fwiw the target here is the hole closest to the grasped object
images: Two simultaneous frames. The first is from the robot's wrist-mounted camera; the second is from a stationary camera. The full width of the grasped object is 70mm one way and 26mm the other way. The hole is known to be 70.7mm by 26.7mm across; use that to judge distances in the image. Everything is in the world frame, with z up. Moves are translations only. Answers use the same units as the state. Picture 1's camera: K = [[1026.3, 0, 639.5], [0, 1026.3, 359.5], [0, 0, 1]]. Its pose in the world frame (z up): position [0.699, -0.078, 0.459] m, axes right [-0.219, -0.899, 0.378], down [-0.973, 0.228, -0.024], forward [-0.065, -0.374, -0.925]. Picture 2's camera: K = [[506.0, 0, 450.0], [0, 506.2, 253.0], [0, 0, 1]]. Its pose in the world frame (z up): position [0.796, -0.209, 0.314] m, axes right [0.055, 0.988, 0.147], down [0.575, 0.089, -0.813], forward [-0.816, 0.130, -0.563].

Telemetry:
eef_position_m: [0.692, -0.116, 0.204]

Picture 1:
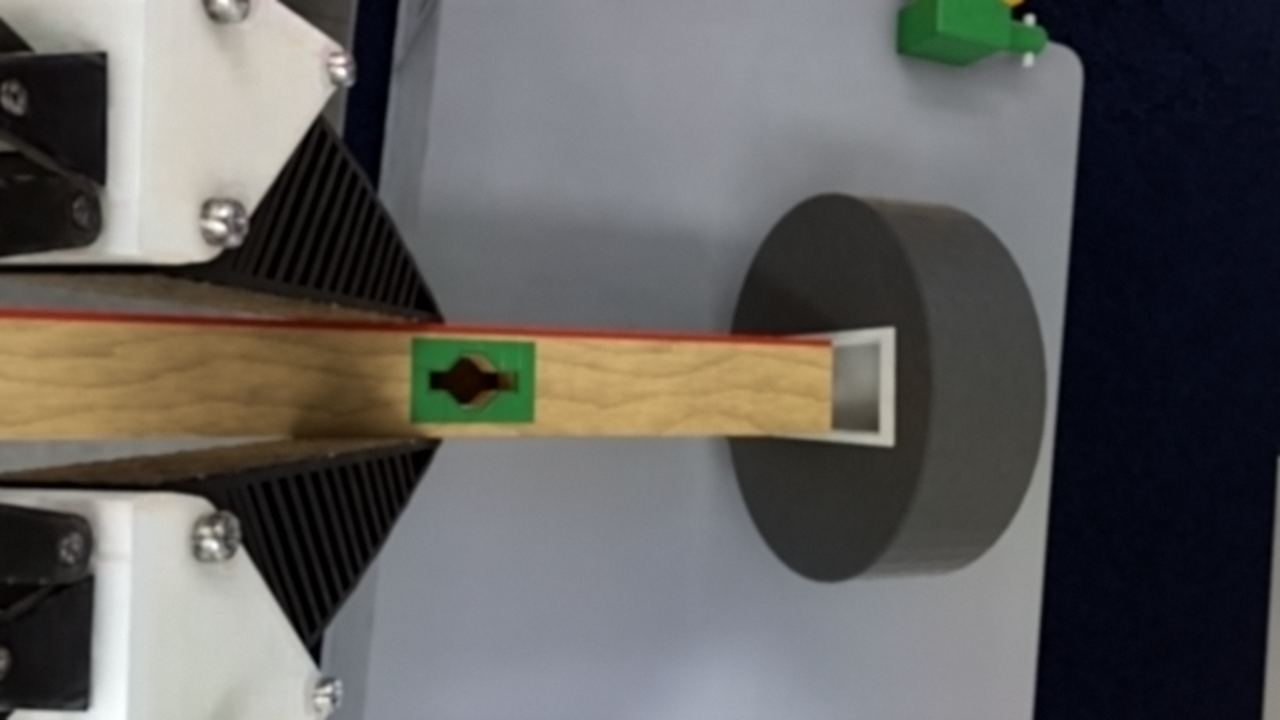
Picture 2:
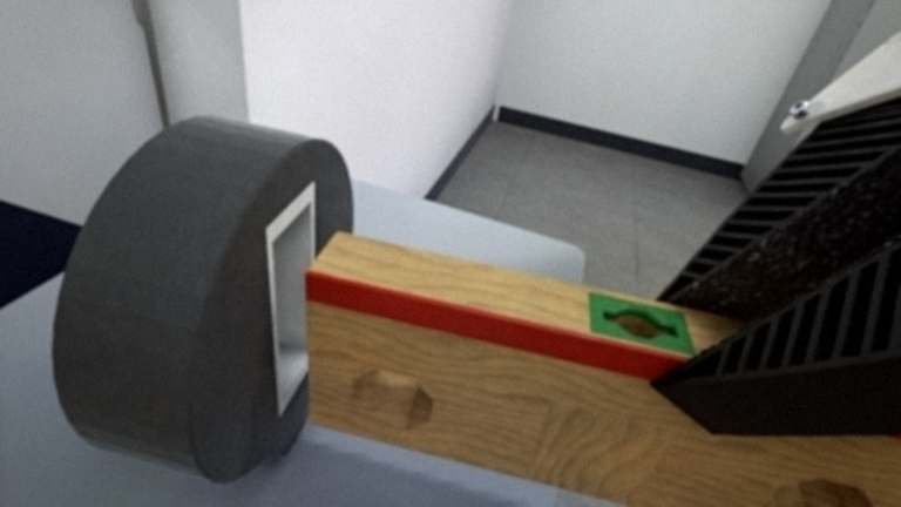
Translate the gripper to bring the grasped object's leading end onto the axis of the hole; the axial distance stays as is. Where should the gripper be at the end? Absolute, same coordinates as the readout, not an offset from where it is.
[0.692, -0.116, 0.213]
